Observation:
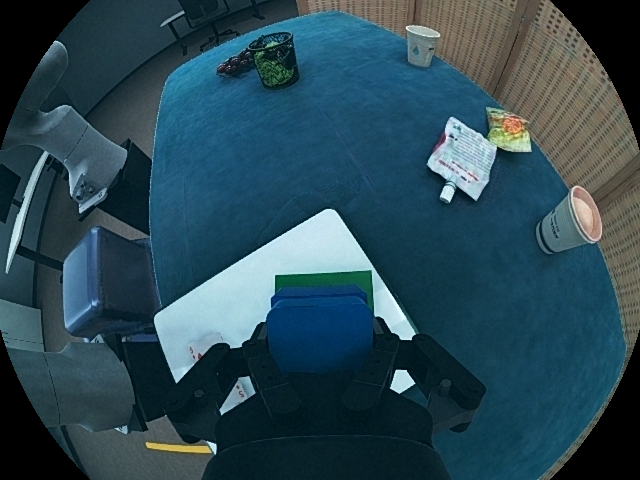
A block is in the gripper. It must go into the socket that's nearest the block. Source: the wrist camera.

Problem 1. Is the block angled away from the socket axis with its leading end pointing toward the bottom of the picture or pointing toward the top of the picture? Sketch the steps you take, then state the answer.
Leading end at (320, 323)
50 mm back along its center line: (321, 348)
If it were straight, that would be at (310, 325)
The difference has a component of 23.4 px toward the bottom of the picture
At about 1.59 px/mm, that's 23.4 / 1.59 = 14.7 mm
Its tail end leans asin(14.7 / 50) = 17° that way, so its leading end points toward the top of the picture
=> up
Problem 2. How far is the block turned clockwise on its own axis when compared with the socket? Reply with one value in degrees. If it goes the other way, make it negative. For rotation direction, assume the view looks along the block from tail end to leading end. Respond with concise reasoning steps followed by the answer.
Across its leading end, its midline runs from (282, 324) to (358, 320)
Matched to the socket, that would run from (282, 323) to (358, 320)
So it's rolled about 0°
=> 0
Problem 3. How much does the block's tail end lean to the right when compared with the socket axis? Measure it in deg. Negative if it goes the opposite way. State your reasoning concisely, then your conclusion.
Leading end at (320, 323)
50 mm back along its center line: (321, 348)
If it were straight, that would be at (310, 325)
The difference has a component of 10.3 px to the right
At about 1.62 px/mm, that's 10.3 / 1.62 = 6.4 mm
Its tail end leans asin(6.4 / 50) = 7° that way, so its leading end points to the left
=> +7
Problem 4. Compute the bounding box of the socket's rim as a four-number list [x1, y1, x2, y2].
[286, 284, 361, 357]
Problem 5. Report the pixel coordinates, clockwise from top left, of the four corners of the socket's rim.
(286, 287), (358, 284), (361, 357), (287, 357)
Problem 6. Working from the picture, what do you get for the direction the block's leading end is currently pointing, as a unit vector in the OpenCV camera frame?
[0.00, 0.03, 1.00]
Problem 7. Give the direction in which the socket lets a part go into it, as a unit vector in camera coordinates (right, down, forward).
[0.13, 0.32, 0.94]
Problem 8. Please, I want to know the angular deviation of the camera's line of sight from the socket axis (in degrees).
7
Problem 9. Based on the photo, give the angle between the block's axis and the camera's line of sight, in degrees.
19
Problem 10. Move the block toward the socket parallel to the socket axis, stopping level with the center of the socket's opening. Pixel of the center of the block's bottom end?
(323, 322)
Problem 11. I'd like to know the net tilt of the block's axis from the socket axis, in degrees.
19
